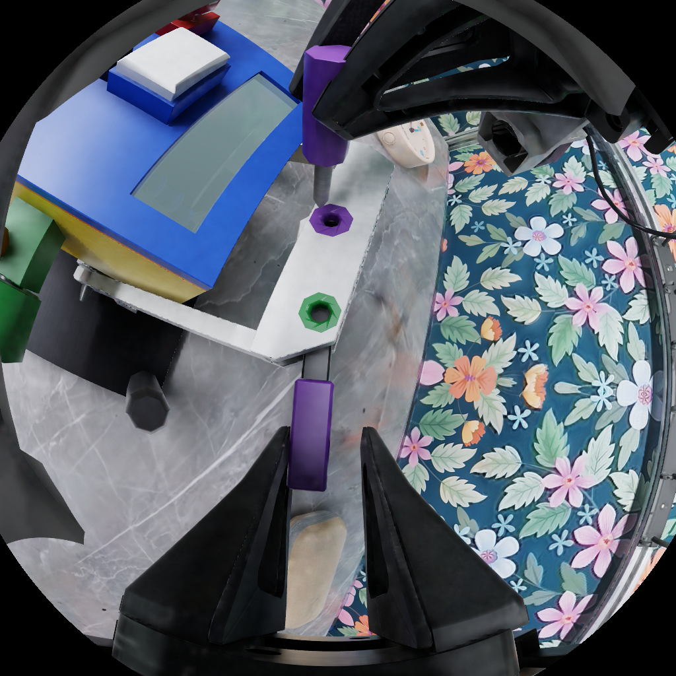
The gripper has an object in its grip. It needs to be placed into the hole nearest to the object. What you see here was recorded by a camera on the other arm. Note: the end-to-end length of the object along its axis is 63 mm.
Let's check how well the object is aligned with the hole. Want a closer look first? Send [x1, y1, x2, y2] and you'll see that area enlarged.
[270, 130, 370, 230]
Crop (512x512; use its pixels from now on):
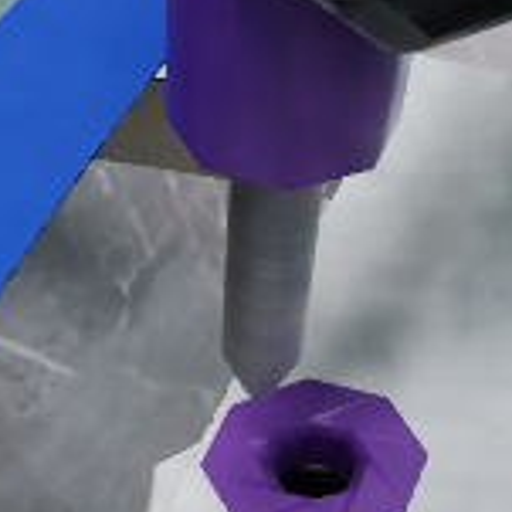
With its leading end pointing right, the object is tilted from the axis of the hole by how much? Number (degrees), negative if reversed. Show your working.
Leading end at [258, 387]
30 mm back along its center line: [285, 97]
If it were straight, that would be at [246, 71]
The difference has a component of 39.1 px right
At about 16.95 px/mm, that's 39.1 / 16.95 = 2.3 mm
Its back end leans asin(2.3 / 30) = 4° that way, so its leading end points left
Final answer: -4
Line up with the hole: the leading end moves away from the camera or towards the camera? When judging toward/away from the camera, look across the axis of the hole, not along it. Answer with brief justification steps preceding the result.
Leading end at [258, 387], hole at [314, 459]
Gap along the axis ≈ 7.2 mm
Pushed straight in, it lands at [261, 445]
Its miss has a component of 14.5 px away from the camera
Scale that way ≈ 9.24 px/mm
Offset = 14.5 / 9.24 = 1.6 mm
Final answer: Towards
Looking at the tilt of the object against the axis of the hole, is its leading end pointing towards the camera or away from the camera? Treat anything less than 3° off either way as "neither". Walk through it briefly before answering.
If it were straight, the object would be seen about 43° from end-on
It's seen about 38° from end-on
Its back end leans 43 - 38 = 5° towards the camera, so its leading end points away from the camera
Final answer: Away
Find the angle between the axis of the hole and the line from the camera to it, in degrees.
40°
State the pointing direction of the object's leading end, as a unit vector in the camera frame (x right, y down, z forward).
[-0.10, 0.16, 0.98]
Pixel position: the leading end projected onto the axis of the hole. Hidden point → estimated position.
[315, 400]
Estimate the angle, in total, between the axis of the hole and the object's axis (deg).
7°
